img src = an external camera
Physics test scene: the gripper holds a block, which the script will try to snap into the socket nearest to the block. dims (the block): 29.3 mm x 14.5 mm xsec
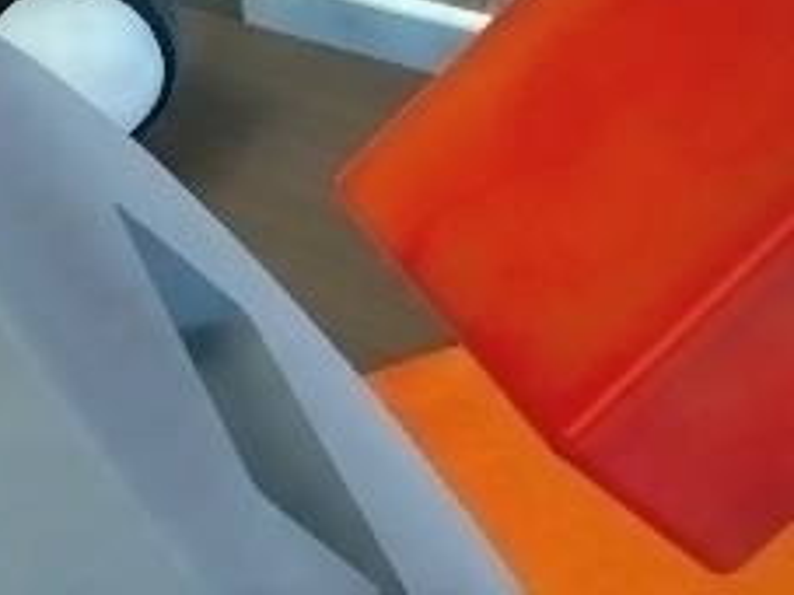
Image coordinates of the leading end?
x=499, y=362
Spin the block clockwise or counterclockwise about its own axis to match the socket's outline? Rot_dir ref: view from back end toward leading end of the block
Counterclockwise
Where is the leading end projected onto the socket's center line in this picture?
x=430, y=242
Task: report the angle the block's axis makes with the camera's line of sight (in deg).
83°
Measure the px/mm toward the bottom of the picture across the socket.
14.2
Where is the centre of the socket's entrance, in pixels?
x=251, y=388
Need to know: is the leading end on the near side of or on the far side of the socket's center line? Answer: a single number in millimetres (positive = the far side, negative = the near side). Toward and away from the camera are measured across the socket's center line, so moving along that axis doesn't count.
-20.2
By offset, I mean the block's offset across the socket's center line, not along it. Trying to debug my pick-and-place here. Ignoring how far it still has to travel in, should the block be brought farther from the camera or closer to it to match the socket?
Farther
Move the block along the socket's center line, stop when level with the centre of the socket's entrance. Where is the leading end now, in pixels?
x=281, y=533
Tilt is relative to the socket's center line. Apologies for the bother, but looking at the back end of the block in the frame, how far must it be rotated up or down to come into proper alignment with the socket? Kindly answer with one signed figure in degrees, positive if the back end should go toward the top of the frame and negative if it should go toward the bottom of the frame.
-5°
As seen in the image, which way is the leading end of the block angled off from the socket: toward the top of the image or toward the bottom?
bottom
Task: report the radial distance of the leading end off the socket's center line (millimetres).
21.8 mm
